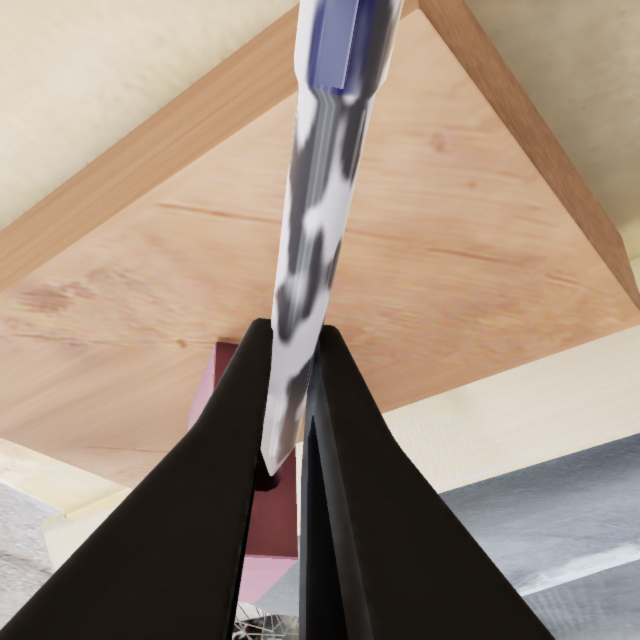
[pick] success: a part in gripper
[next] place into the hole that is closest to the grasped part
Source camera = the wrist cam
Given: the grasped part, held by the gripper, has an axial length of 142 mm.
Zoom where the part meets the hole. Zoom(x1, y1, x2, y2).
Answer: zoom(140, 350, 380, 590)
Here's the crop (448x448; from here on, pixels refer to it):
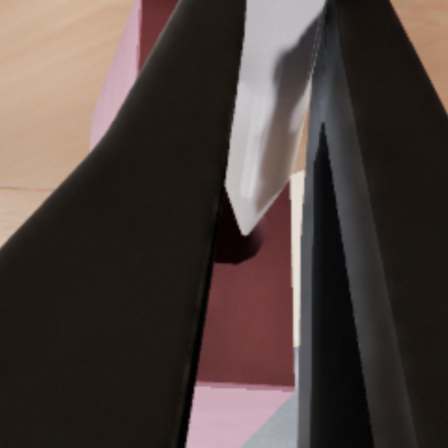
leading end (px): [245, 231]
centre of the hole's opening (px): [227, 225]
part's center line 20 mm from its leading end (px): [260, 144]
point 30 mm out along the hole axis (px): [293, 120]
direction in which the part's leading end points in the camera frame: [-0.13, 0.62, 0.77]
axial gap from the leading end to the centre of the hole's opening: 15.1 mm
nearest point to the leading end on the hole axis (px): [258, 176]
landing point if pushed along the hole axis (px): [214, 277]

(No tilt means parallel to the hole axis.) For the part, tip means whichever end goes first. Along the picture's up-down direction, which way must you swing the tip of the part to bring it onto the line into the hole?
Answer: Upward

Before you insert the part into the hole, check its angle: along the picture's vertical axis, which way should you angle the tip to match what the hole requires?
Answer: Up

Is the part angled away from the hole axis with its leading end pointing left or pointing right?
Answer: right

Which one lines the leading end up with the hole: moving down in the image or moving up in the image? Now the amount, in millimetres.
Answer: 7.2 mm up

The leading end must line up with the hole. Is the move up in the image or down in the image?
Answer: up
